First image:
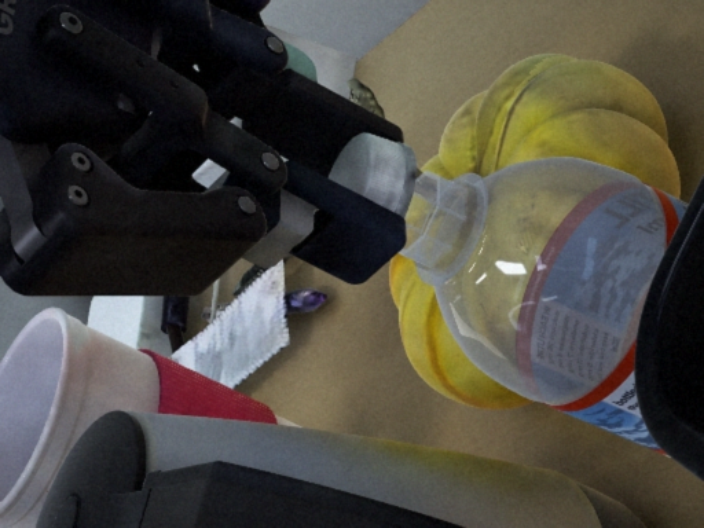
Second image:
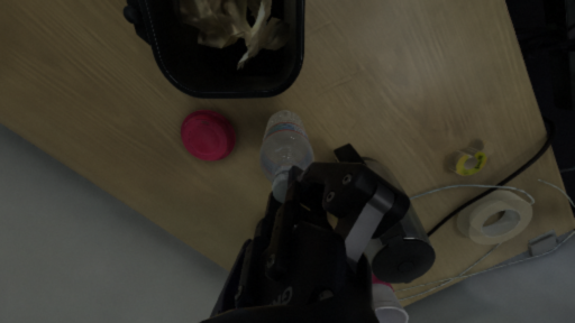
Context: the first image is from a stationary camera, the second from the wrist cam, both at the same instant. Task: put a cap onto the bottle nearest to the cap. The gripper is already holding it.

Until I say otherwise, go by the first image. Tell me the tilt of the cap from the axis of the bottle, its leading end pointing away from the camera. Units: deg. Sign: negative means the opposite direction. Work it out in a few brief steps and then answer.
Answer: If it were straight, the cap would be seen about 65° from end-on
It's seen about 68° from end-on
Its rear end leans 68 - 65 = 3° farther from the camera, so its leading end points closer to the camera
Answer: -3
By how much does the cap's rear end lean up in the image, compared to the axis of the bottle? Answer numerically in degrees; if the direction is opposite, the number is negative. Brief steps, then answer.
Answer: Leading end at [388, 199]
10 mm back along its center line: [353, 186]
If it were straight, that would be at [355, 184]
The difference has a component of 2.6 px down in the image
At about 4.01 px/mm, that's 2.6 / 4.01 = 0.6 mm
Its rear end leans asin(0.6 / 10) = 3° that way, so its leading end points up in the image
Answer: -3
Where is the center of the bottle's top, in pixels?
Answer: [415, 212]
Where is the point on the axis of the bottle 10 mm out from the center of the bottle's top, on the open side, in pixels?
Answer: [382, 197]
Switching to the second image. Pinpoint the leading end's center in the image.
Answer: [287, 184]
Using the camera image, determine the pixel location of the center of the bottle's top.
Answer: [287, 179]
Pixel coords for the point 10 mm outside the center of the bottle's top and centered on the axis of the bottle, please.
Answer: [287, 184]
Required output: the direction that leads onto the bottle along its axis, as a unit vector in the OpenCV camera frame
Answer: [-0.02, -0.42, 0.91]
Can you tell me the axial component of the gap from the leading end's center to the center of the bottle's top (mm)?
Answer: 7.9
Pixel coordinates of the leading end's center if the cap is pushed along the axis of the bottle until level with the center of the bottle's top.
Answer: [287, 179]
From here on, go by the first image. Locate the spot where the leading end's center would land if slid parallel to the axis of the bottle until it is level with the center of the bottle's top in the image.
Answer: [414, 211]
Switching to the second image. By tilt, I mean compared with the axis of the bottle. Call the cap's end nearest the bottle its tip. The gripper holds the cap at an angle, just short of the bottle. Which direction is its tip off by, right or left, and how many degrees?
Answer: Left, 4 degrees
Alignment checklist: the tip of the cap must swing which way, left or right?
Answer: right
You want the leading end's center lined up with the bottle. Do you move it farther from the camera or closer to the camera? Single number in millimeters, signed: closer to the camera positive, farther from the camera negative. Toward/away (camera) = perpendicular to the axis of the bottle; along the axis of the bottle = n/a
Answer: 0.7
